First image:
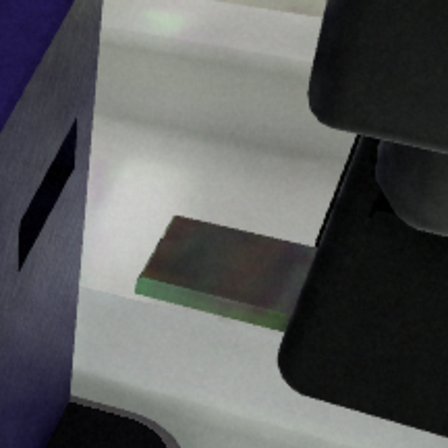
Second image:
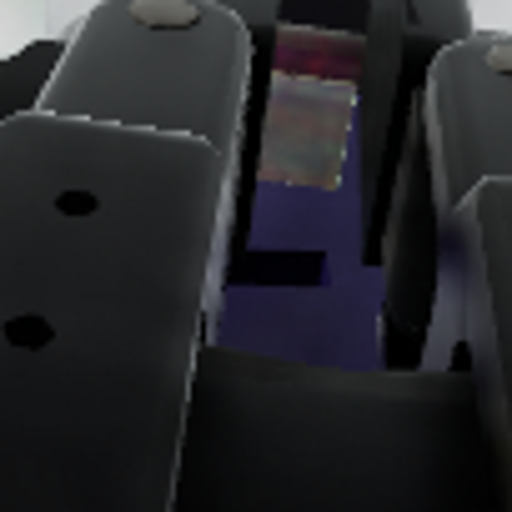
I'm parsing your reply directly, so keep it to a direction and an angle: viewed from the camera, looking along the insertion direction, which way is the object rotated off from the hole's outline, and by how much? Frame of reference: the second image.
clockwise 7°
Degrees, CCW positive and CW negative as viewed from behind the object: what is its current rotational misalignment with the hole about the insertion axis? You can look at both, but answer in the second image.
-7°
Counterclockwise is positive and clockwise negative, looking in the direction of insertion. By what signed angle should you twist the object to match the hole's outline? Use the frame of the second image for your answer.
+7°
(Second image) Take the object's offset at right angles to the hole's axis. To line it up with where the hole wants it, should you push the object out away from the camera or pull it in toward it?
Pull in
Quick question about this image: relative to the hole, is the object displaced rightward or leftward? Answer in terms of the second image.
It's displaced rightward.
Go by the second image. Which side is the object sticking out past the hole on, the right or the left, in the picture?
right
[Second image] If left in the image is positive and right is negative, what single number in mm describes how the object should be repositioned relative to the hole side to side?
+1.8 mm
